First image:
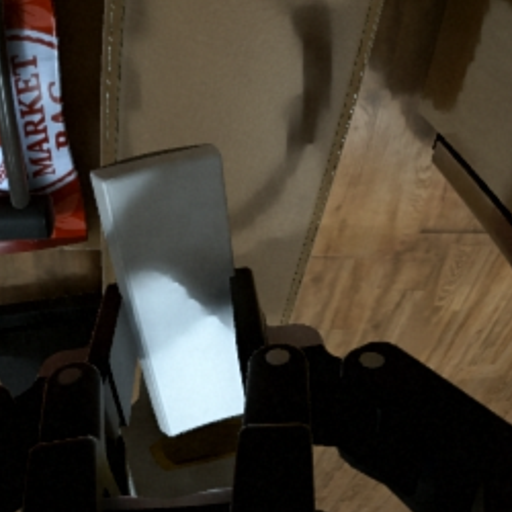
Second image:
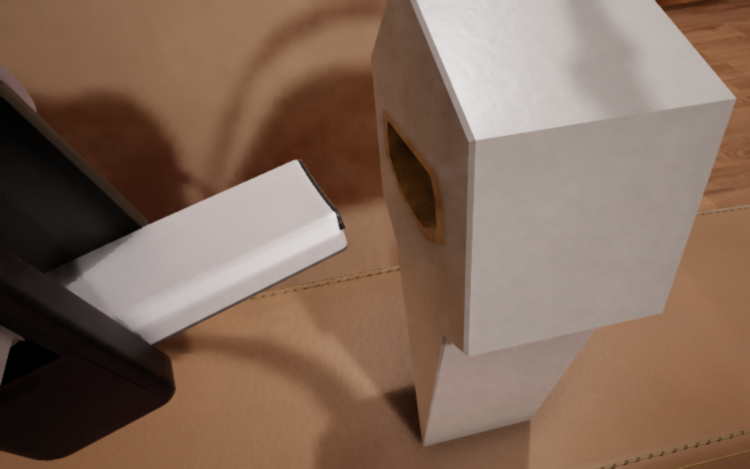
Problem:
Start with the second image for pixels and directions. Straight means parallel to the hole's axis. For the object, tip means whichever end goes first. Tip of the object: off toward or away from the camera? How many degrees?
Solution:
Away, 4°
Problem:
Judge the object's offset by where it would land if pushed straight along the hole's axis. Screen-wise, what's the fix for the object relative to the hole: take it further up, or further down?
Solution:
Take it further up on the screen.
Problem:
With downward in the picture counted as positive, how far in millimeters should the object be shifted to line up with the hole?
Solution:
-1 mm
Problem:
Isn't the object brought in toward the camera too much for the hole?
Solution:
Yes
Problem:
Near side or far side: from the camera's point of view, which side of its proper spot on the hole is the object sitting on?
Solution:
Near side
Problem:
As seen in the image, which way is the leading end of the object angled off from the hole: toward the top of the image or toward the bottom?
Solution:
top
